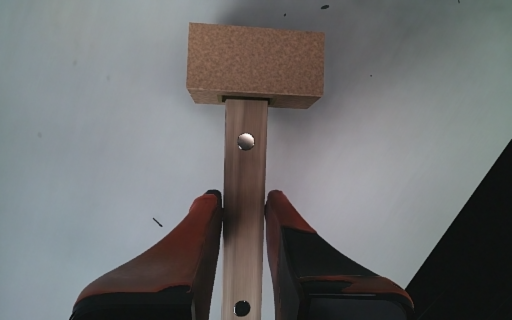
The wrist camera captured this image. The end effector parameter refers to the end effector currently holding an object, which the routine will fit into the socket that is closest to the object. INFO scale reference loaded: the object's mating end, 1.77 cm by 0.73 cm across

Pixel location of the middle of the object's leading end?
[246, 100]
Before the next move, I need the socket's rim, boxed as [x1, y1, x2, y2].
[221, 95, 273, 104]
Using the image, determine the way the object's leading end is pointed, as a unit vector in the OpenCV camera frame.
[0.03, -1.00, -0.08]
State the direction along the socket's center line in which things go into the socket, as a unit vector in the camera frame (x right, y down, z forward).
[0.03, -1.00, 0.05]
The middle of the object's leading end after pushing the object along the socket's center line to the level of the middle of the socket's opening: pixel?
[246, 98]
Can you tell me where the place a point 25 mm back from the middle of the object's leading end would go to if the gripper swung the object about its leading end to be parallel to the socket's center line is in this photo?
[244, 158]
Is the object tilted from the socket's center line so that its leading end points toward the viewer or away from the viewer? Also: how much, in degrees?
7 degrees toward
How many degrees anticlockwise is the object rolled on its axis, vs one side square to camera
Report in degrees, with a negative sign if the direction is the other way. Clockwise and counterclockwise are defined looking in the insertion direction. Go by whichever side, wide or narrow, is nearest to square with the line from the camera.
-8
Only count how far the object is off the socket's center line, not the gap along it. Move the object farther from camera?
Yes
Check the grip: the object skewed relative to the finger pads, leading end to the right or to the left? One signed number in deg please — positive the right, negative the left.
0
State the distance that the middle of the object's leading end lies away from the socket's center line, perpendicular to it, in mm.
3.4
